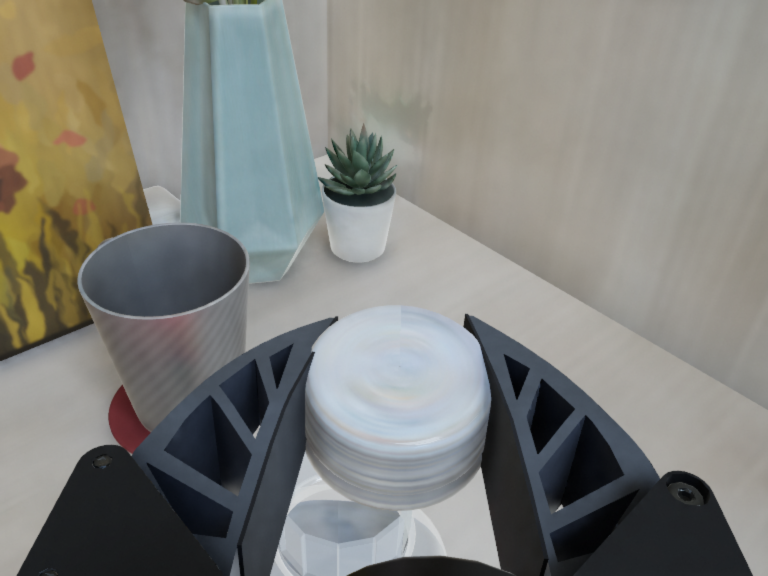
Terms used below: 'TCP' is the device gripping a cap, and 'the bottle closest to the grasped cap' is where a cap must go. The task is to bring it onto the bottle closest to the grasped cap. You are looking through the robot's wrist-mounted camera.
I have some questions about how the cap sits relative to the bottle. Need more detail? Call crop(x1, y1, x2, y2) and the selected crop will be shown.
crop(200, 116, 660, 576)
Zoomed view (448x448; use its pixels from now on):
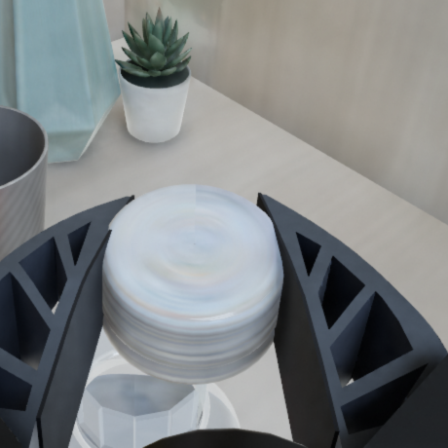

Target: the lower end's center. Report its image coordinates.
(189, 304)

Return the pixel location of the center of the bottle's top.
(140, 359)

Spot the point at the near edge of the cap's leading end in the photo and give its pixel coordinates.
(189, 386)

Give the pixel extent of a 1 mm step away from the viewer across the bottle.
3.2

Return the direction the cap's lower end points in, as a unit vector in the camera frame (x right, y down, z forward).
[-0.04, 0.74, 0.67]

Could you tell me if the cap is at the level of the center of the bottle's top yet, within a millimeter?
no

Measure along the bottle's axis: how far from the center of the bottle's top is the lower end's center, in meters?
0.0270 m

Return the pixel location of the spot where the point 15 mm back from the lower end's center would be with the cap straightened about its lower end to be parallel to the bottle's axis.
(193, 257)

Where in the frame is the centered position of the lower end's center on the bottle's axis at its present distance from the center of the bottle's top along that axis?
(140, 287)

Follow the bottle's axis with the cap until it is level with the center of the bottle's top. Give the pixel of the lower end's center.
(184, 376)

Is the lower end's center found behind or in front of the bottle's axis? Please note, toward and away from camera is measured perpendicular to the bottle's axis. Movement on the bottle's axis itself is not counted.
in front

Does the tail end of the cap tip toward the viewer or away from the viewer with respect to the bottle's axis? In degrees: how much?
5° toward

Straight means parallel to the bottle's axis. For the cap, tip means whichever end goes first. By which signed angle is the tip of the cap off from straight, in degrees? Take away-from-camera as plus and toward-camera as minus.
+5°
